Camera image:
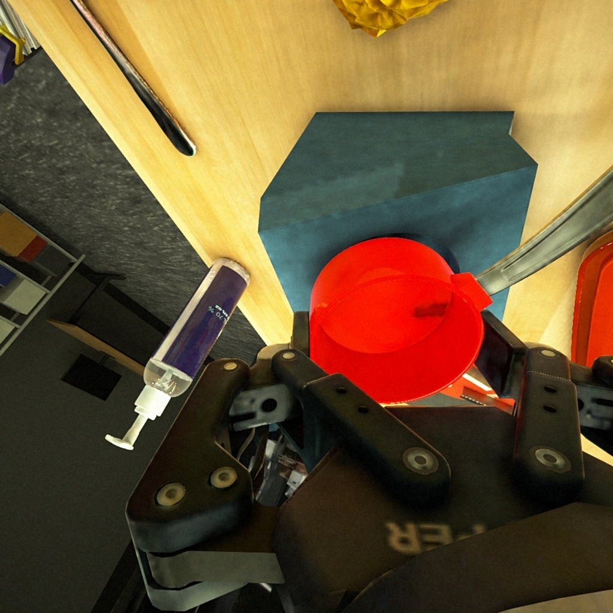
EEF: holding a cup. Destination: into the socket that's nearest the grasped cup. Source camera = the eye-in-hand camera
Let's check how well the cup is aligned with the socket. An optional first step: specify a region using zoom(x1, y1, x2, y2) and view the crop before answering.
zoom(190, 120, 520, 450)
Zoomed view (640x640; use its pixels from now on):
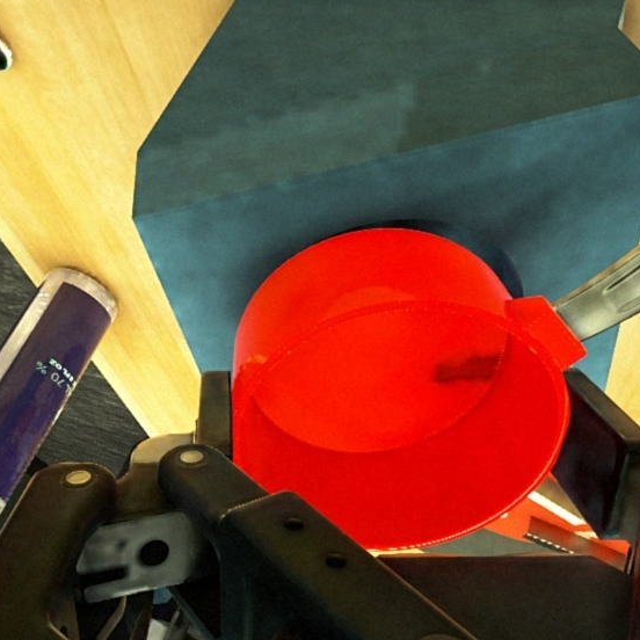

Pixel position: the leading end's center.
[370, 350]

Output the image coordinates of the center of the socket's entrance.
[380, 332]

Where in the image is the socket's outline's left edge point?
[248, 365]

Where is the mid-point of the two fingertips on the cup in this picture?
[378, 394]

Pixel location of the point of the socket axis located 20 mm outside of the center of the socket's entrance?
[395, 389]

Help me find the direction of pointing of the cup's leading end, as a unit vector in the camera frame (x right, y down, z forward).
[0.02, -0.59, 0.81]

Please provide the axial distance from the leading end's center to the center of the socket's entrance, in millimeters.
9.2 mm

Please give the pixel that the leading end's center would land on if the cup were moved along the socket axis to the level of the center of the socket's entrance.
[364, 325]

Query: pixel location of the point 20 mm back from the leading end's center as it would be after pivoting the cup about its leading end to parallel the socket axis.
[385, 411]

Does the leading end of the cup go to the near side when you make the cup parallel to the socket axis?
Yes

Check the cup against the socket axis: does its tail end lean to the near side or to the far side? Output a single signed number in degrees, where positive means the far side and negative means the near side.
-12

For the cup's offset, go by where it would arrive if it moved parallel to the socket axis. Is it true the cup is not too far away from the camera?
Yes

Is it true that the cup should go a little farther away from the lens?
Yes

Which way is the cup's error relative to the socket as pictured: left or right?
Left

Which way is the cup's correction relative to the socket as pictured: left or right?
Right

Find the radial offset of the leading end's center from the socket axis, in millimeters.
5.5 mm
